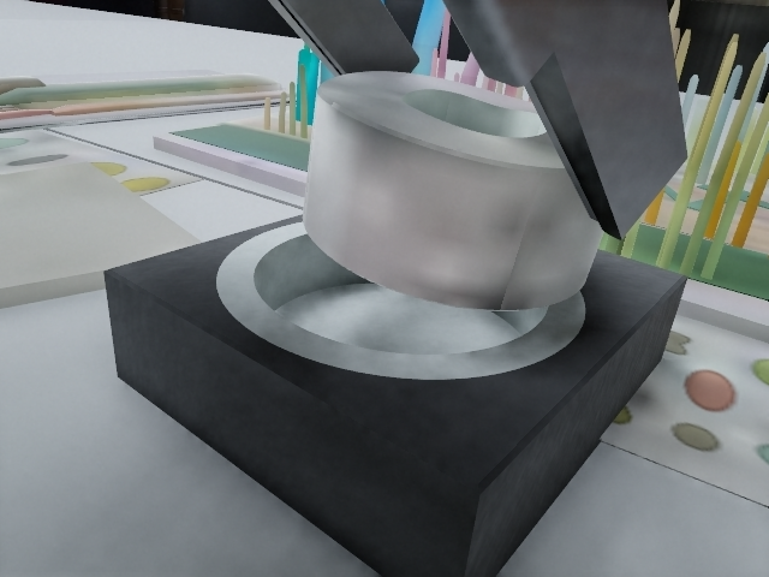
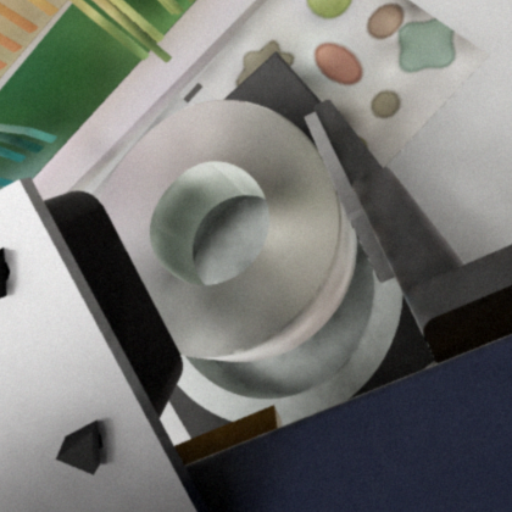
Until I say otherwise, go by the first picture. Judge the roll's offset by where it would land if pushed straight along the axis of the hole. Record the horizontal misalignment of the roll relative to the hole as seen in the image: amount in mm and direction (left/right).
9 mm right

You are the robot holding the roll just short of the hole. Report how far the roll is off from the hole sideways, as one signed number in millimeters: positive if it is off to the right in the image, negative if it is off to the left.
+9 mm

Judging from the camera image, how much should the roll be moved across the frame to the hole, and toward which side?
9 mm toward the left

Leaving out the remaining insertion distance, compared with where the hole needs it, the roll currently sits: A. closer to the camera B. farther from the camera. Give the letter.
B

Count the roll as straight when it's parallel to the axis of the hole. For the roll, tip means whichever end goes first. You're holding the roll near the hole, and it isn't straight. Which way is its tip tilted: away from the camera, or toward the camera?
away

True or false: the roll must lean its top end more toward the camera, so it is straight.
False

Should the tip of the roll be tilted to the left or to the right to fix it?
The tip should be tilted to the right.

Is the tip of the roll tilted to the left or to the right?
The tip is tilted to the left.

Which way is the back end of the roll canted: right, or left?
It's canted right.
